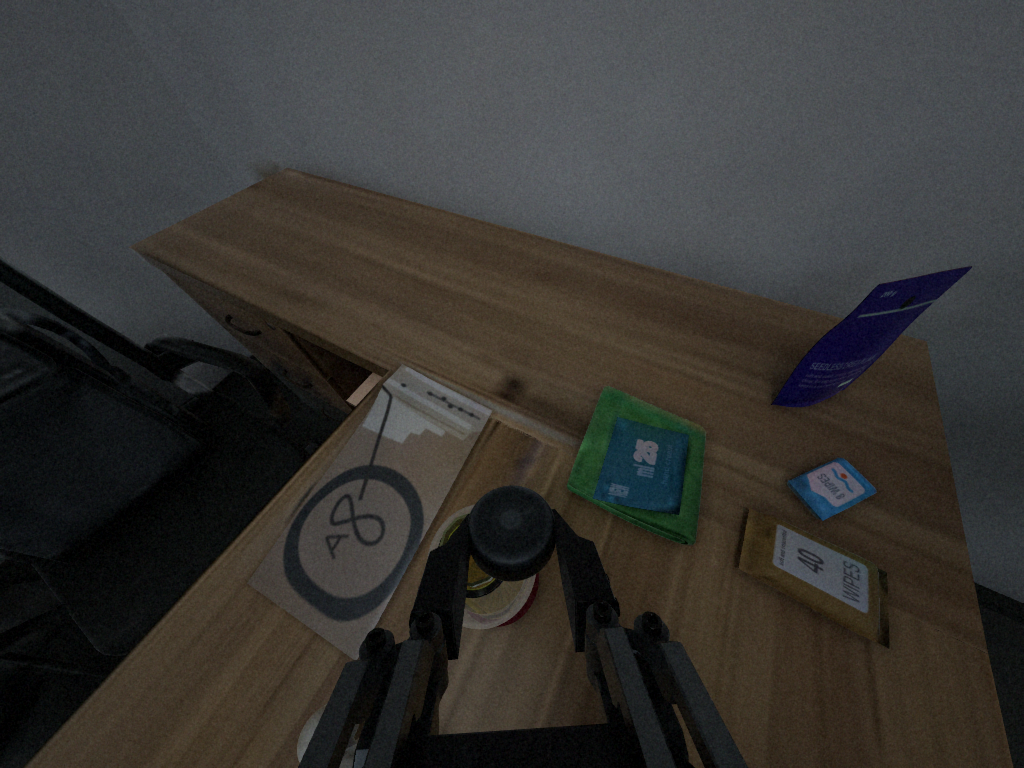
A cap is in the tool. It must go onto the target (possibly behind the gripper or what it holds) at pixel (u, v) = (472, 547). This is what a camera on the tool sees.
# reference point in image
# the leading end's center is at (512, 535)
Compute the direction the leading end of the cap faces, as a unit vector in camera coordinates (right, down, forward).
[0.04, 0.80, 0.59]
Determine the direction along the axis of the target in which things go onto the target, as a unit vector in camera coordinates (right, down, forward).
[0.02, 0.56, 0.83]
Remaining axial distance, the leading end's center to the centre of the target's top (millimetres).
Can't tell exactly when looking along the axis: about 6 to 26 mm. A look from the side would settle it.
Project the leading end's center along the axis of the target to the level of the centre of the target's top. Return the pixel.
(513, 542)
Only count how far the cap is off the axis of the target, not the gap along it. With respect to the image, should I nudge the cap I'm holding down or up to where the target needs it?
down
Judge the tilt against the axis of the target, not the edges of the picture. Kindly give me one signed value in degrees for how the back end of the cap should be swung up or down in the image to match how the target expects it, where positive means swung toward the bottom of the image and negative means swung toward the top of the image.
+19°
